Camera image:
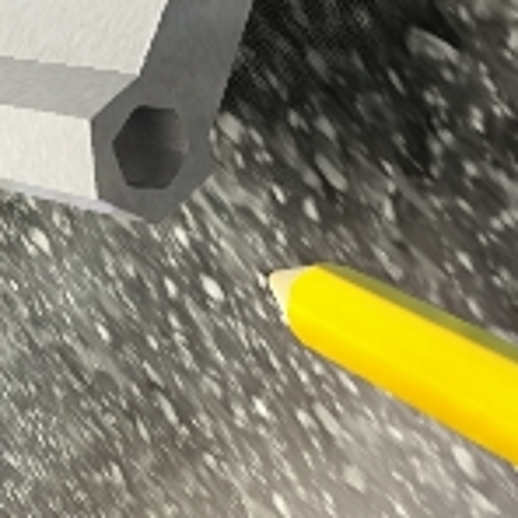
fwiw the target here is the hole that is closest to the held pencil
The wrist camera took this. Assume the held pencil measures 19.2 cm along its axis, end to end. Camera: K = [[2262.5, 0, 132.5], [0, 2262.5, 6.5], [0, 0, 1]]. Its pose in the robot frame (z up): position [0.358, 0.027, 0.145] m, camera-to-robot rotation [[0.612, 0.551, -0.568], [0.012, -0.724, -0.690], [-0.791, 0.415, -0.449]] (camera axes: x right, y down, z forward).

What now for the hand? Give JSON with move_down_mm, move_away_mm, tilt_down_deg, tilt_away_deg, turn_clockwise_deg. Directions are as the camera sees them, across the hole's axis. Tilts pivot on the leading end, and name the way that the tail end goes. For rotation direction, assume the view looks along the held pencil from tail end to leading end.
{"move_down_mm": -9.2, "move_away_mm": 1.0, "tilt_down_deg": -5, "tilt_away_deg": 11, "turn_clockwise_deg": 0}
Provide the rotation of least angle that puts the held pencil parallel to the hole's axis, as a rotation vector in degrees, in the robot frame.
[-7, 10, -3]
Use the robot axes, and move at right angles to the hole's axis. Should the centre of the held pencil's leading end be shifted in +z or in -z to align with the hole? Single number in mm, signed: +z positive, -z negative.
-6.5
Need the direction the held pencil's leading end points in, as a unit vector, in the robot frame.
[-0.77, -0.60, -0.21]
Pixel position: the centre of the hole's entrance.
[151, 147]
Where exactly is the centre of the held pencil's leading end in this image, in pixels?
[264, 273]
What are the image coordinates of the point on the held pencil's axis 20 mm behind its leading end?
[355, 320]
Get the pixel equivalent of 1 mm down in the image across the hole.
10.1
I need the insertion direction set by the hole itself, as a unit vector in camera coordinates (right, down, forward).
[-0.51, -0.04, 0.86]
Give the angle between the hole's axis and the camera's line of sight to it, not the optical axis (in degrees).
32
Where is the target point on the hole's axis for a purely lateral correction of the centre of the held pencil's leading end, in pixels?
[295, 174]
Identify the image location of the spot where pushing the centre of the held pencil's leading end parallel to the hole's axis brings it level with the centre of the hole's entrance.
[122, 237]
